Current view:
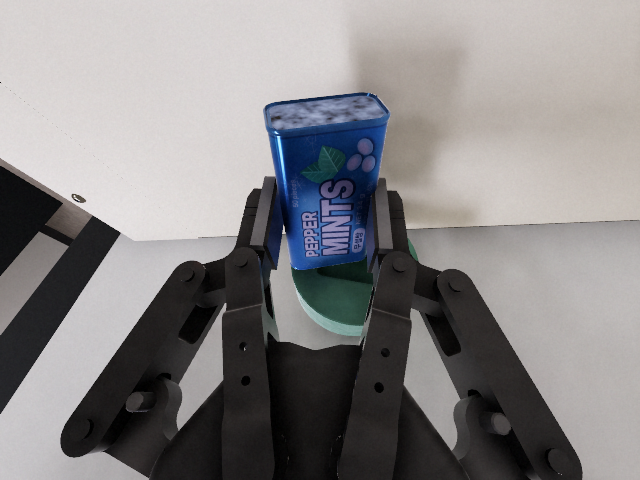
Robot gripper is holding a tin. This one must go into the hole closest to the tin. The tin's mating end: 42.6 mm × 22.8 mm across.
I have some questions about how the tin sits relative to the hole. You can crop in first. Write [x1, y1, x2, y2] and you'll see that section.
[170, 80, 460, 370]
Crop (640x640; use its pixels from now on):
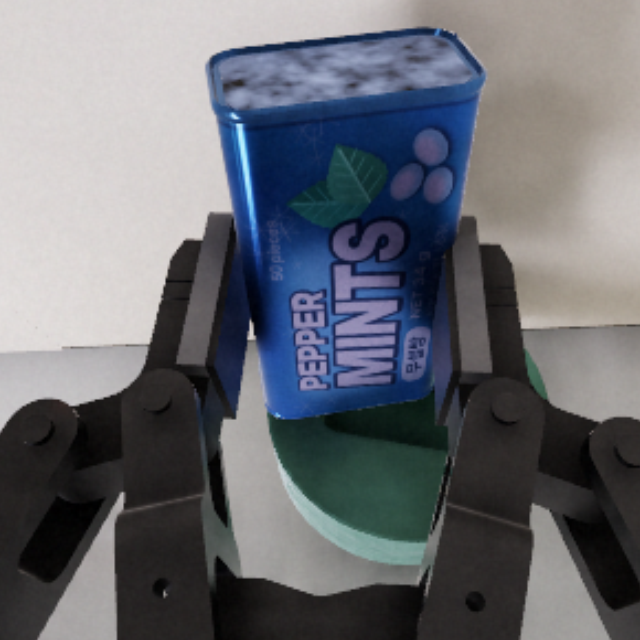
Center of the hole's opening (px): [407, 398]
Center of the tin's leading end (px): [345, 374]
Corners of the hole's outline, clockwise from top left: [333, 344], [496, 370], [490, 459], [313, 428]
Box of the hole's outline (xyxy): [313, 344, 496, 459]
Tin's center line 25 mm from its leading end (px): [346, 303]
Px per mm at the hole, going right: 3.7
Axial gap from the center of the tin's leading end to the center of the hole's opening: 13.1 mm
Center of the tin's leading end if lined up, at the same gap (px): [412, 375]
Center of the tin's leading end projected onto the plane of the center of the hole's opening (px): [345, 397]
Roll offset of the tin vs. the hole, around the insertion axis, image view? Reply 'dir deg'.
ccw 22
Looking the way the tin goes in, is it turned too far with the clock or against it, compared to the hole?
Against it
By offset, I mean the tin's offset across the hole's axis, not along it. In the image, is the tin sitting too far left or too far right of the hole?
Left
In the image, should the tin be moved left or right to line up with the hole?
Right
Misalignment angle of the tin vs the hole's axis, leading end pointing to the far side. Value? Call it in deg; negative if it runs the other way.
-10
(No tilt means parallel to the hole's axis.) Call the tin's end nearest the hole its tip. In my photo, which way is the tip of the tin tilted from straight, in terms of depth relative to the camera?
Toward the camera
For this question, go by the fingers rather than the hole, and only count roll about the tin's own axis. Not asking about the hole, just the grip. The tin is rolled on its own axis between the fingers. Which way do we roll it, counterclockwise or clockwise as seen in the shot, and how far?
Clockwise, 14°
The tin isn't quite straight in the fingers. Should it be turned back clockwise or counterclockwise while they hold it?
It should be turned back clockwise, 14 degrees.
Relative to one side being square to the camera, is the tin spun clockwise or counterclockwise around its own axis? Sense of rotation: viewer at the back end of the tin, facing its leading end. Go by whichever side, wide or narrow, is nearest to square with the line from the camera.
Counterclockwise
